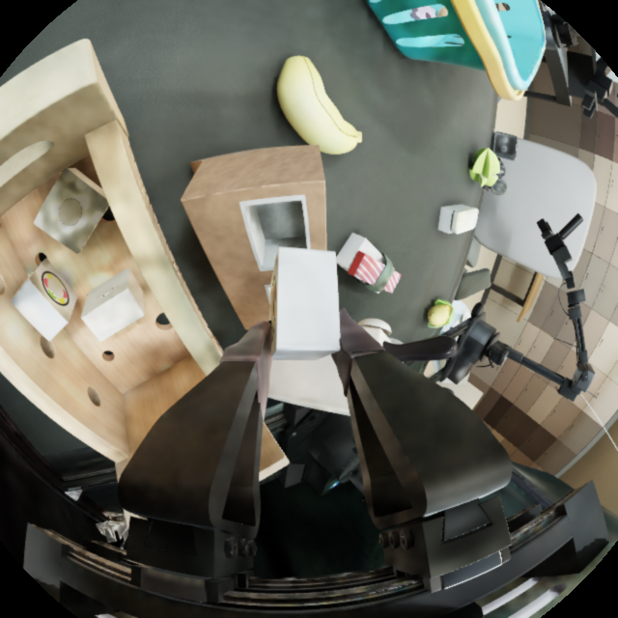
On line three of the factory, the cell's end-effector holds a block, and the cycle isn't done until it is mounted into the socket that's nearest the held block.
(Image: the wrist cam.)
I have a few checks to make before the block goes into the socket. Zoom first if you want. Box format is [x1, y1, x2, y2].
[140, 120, 420, 400]
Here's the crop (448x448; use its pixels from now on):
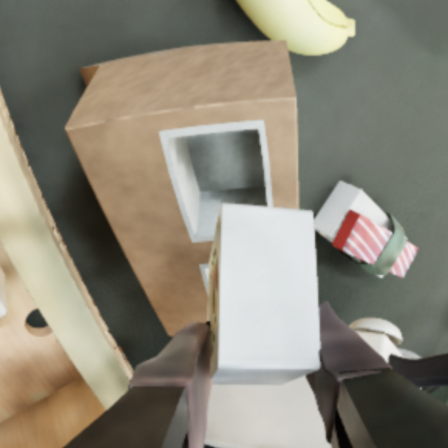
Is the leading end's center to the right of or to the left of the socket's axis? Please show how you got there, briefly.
Leading end at (254, 237), socket at (222, 188)
Gap along the axis ≈ 19.4 mm
Pushed straight in, it lands at (253, 188)
Its miss has a component of 30.8 px right
Scale that way ≈ 3.38 px/mm
Offset = 30.8 / 3.38 = 9.1 mm
Answer: right
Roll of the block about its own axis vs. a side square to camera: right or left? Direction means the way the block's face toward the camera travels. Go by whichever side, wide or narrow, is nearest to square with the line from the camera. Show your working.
Across its leading end, its midline runs from (214, 235) to (292, 240)
Square to the camera, that would run from (214, 237) to (294, 237)
So it's rolled about 10° right
Answer: right
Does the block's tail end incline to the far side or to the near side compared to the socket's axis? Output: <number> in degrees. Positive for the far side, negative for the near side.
+16
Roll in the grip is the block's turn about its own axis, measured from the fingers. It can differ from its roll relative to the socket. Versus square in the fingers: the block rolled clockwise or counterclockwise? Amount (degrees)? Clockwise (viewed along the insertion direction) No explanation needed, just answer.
clockwise, 10°
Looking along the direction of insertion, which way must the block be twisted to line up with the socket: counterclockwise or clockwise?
counterclockwise
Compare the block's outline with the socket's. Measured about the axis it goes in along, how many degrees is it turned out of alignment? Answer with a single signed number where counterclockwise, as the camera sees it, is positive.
-15 degrees
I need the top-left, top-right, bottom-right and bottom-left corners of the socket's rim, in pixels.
(165, 138), (260, 128), (269, 231), (194, 237)
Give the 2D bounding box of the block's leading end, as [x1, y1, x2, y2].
[209, 199, 313, 265]
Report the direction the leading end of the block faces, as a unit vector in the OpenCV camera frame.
[-0.02, -0.96, 0.28]
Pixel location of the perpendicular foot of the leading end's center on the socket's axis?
(220, 237)
